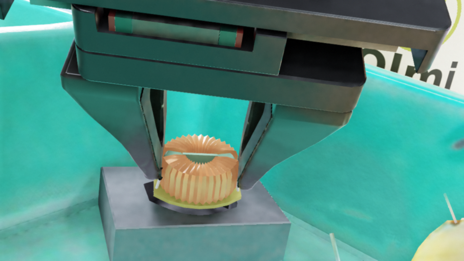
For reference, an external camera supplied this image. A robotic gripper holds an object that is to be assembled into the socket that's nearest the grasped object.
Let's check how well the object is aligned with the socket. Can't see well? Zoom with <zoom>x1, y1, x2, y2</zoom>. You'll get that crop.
<zoom>100, 71, 290, 261</zoom>
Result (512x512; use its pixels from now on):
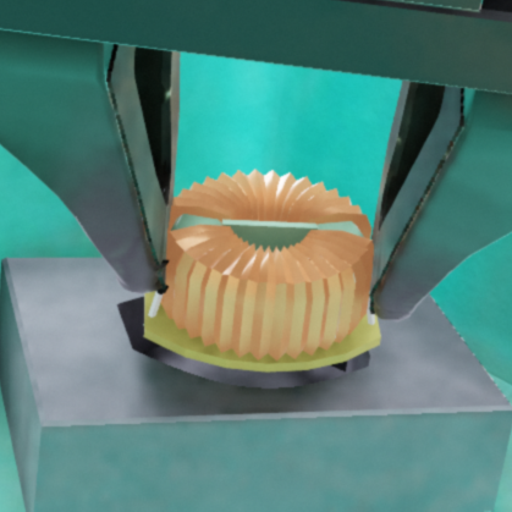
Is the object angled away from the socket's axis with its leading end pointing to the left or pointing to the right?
right
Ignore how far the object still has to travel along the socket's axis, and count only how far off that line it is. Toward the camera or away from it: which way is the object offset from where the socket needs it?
Toward
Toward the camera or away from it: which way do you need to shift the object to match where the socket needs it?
Away
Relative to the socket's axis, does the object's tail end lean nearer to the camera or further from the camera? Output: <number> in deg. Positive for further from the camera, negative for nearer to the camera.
-9
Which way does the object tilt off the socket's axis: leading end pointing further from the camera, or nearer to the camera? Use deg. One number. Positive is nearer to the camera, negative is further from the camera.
-9
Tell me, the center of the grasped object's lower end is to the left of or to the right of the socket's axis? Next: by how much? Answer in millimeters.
0.8 mm right
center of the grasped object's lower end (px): (257, 312)
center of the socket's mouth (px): (248, 332)
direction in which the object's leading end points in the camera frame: [-0.12, 0.86, 0.50]
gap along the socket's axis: 4.4 mm
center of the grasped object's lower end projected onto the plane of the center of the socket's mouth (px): (253, 340)
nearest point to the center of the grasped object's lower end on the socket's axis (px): (252, 304)
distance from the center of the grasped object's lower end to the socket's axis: 2.4 mm
